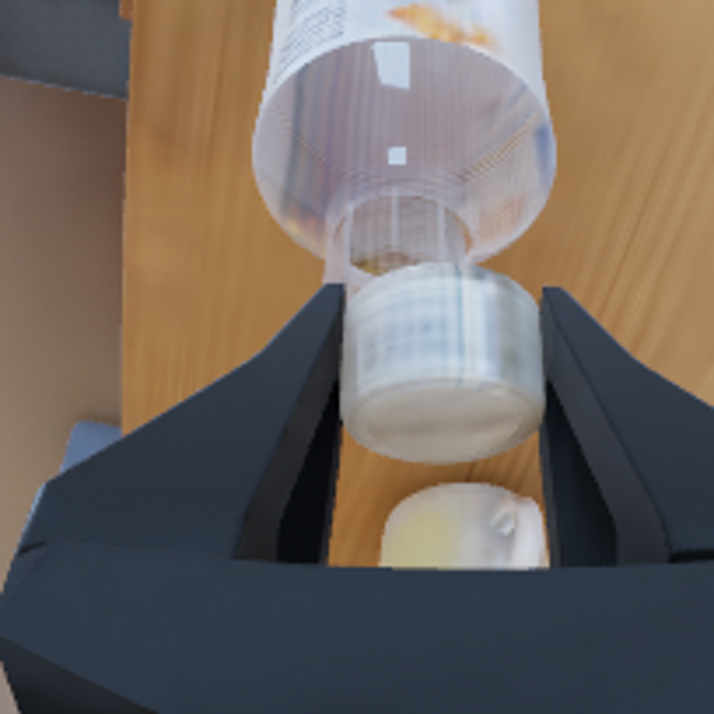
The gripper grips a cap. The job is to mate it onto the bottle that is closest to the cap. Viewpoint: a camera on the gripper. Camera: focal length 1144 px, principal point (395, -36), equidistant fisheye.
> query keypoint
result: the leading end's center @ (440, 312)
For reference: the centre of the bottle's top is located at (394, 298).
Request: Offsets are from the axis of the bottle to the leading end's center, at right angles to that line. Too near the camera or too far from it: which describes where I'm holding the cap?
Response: Too near the camera.
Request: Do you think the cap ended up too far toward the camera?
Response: Yes
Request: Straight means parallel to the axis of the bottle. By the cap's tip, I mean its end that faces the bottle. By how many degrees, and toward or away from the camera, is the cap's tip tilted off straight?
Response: 12 degrees, toward the camera.
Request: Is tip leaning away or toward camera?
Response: toward
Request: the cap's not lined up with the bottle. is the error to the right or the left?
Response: to the right
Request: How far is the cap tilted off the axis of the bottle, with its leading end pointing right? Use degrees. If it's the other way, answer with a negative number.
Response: -1
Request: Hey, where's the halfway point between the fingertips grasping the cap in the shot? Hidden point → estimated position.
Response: (442, 318)
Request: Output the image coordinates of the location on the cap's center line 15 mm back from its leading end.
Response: (442, 398)
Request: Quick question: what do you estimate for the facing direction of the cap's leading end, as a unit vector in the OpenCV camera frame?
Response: [0.00, -0.63, 0.77]
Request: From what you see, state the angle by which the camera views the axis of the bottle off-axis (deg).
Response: 44°
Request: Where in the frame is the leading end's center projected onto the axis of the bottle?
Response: (391, 369)
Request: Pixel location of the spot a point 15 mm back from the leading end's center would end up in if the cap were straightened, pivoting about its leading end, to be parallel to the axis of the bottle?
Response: (441, 386)
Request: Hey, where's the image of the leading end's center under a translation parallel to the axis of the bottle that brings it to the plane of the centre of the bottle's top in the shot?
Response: (439, 241)
